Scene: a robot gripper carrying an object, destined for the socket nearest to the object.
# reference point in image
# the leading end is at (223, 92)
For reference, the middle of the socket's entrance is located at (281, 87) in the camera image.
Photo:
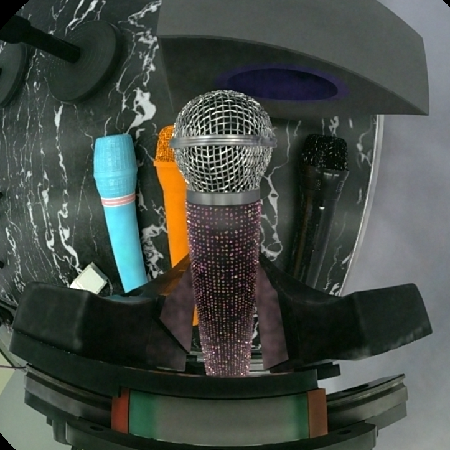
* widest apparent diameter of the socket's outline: 112 px
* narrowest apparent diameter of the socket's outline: 31 px
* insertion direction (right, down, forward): [0.03, -0.92, -0.39]
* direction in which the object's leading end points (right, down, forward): [0.01, -0.93, -0.37]
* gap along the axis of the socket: 4 mm
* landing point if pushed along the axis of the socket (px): (223, 85)
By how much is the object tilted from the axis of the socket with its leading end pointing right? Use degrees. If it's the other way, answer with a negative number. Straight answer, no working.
-1
